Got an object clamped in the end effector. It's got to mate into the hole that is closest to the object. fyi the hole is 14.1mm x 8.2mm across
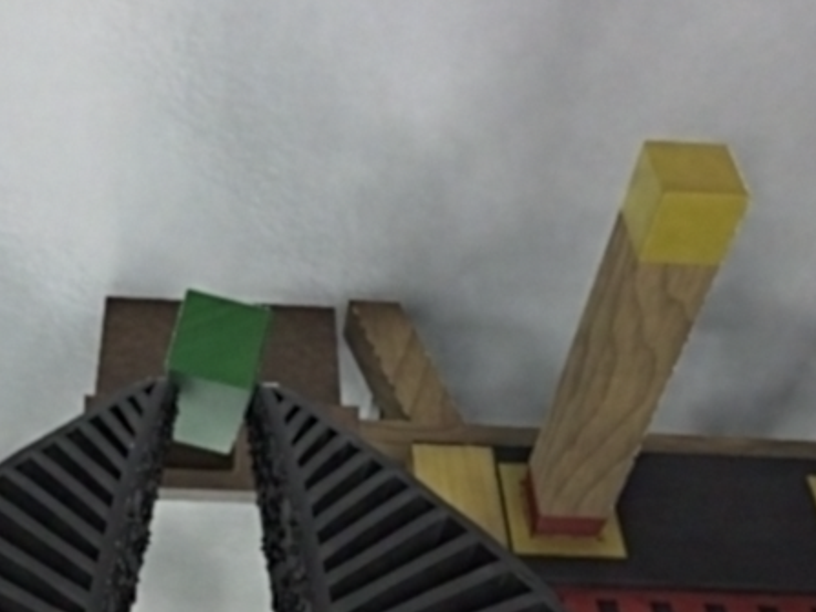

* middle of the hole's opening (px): (199,449)
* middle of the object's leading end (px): (202,438)
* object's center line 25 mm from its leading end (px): (206,414)
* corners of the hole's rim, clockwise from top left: (164,426), (237,429), (235,472), (162,469)
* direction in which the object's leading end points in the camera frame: [-0.05, 0.22, 0.97]
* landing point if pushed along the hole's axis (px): (198,461)
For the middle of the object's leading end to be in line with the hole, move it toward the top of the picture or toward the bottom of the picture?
up
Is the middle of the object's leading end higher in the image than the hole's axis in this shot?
no
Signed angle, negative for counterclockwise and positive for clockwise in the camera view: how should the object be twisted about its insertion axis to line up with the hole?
-12°
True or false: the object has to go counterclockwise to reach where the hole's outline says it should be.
True.
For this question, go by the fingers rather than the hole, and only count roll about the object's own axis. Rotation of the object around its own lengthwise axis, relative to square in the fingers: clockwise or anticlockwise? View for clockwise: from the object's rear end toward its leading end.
clockwise
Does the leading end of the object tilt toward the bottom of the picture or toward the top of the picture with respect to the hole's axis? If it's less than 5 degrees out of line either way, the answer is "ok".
ok
